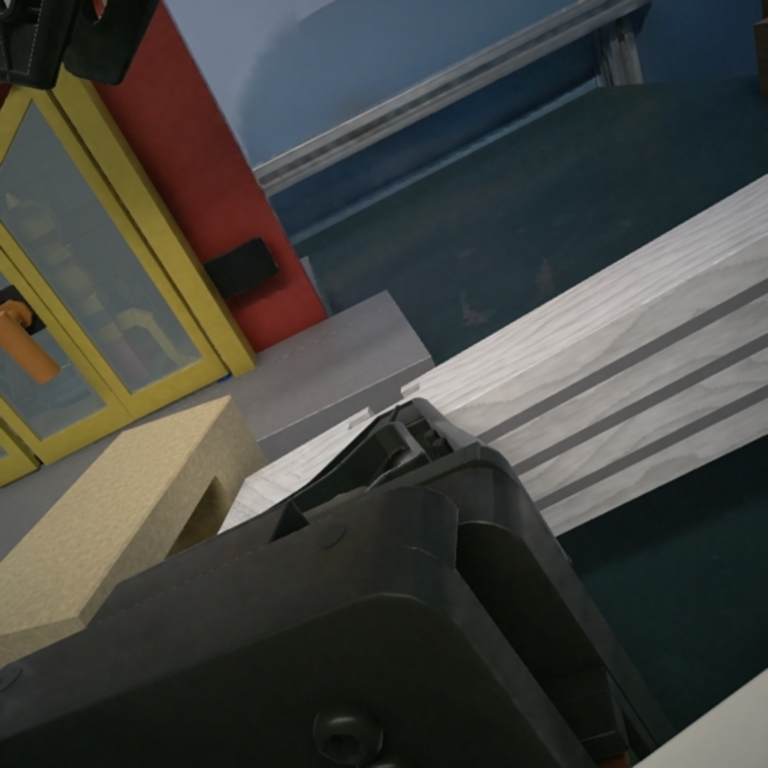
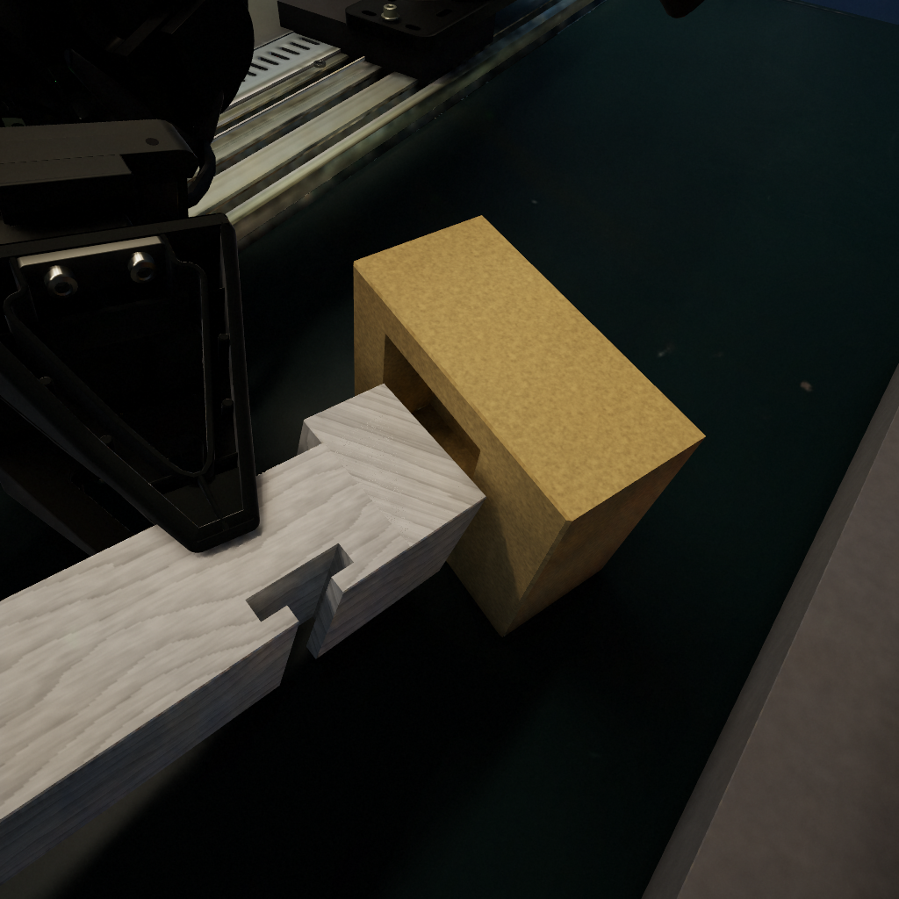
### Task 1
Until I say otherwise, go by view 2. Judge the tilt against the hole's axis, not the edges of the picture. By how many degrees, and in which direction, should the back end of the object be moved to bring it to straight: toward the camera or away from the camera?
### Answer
12°, away from the camera
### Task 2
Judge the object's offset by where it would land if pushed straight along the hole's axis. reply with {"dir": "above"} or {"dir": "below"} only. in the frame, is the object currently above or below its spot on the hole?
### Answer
{"dir": "below"}
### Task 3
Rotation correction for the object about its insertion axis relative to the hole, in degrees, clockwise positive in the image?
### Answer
-4
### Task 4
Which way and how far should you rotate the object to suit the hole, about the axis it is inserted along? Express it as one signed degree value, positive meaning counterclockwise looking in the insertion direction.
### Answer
+4°
